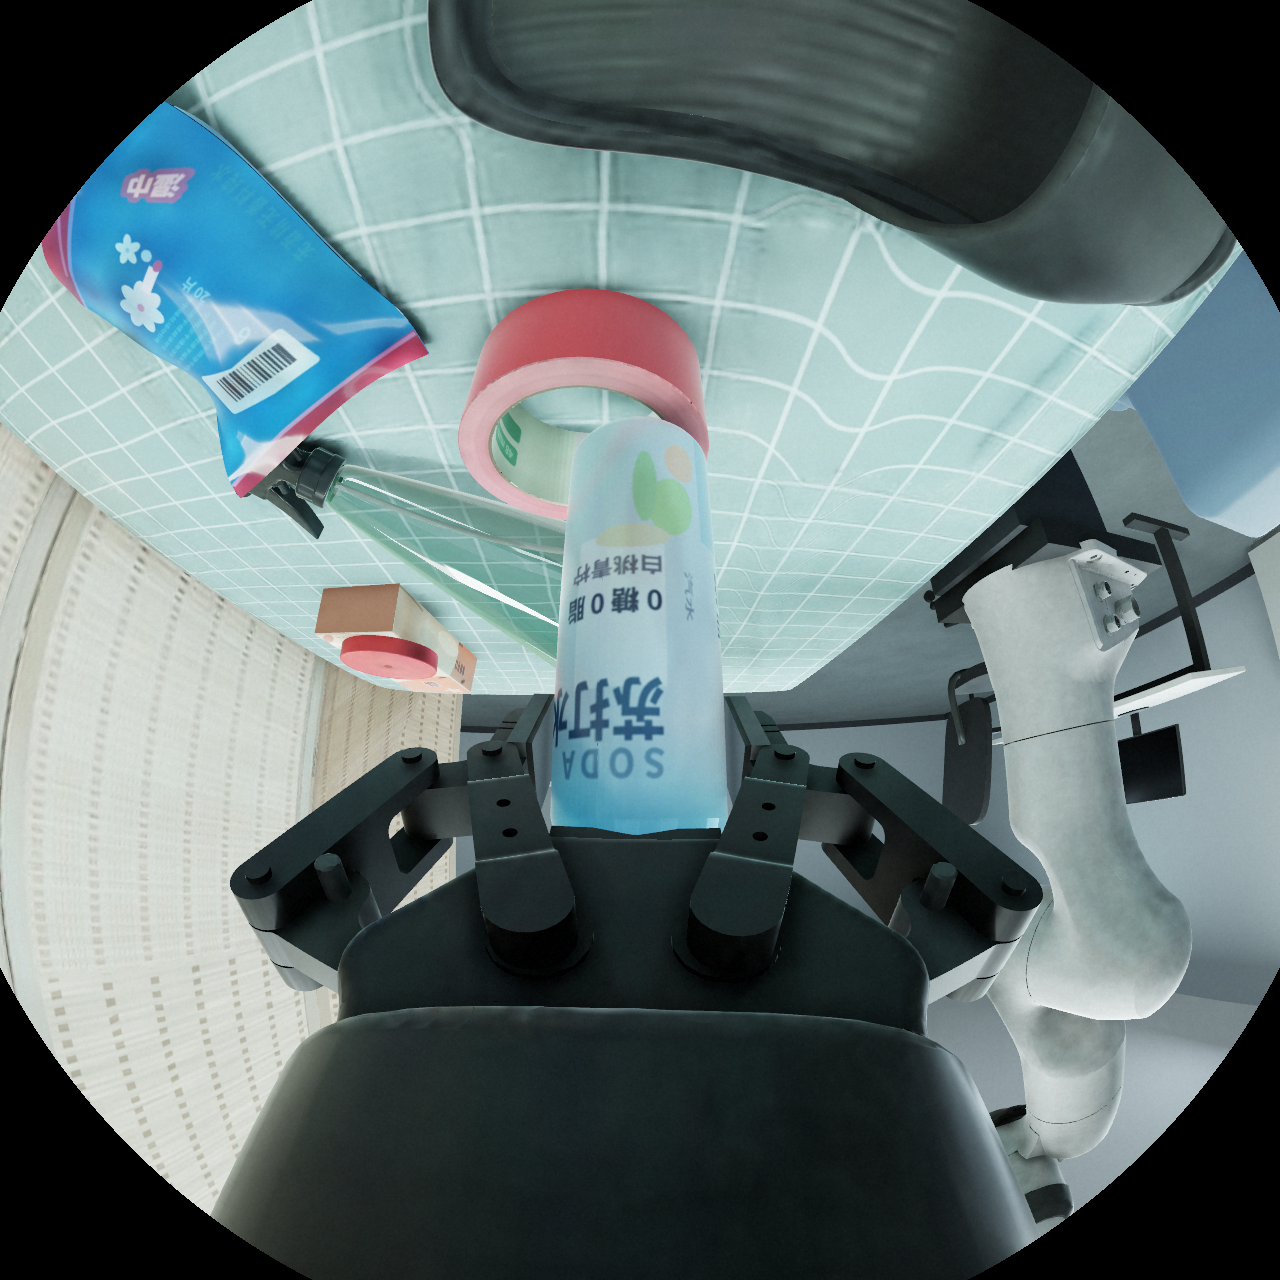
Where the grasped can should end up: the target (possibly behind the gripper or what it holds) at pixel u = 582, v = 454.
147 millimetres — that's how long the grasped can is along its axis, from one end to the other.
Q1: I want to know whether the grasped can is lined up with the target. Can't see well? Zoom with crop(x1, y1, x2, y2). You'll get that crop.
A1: crop(270, 210, 910, 850)
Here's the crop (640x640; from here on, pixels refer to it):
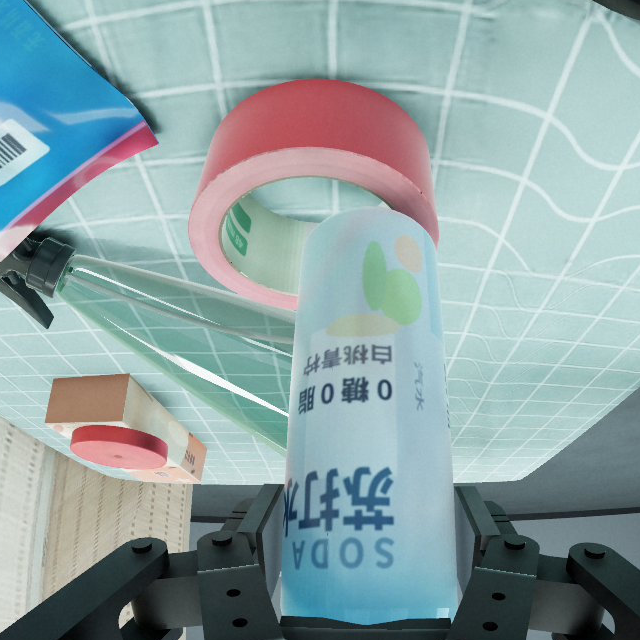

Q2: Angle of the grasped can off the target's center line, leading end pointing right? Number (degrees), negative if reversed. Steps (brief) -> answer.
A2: Leading end at (369, 243)
50 mm back along its center line: (369, 353)
If it were straight, that would be at (370, 354)
The difference has a component of 1.4 px left
At about 2.92 px/mm, that's 1.4 / 2.92 = 0.5 mm
Its tail end leans asin(0.5 / 50) = 1° that way, so its leading end points right
=> 1

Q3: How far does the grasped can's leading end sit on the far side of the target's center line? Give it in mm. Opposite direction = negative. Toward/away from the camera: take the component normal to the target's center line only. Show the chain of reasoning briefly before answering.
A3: Leading end at (369, 243), target at (312, 244)
Gap along the axis ≈ 2.5 mm
Pushed straight in, it lands at (369, 238)
Its miss has a component of 7.7 px towards the camera
Scale that way ≈ 1.61 px/mm
Offset = 7.7 / 1.61 = 4.8 mm
=> -4.8

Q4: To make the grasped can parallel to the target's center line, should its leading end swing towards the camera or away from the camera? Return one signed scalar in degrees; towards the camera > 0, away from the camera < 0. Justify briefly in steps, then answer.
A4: If it were straight, the grasped can would be seen about 49° from end-on
It's seen about 48° from end-on
Its tail end leans 49 - 48 = 1° towards the camera, so its leading end points away from the camera
=> 1

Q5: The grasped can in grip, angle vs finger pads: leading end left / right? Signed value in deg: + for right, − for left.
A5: -1
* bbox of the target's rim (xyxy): [221, 178, 404, 295]
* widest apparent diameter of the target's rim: 183 px
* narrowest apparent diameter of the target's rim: 117 px
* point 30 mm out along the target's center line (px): (308, 306)
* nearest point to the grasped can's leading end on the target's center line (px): (312, 249)
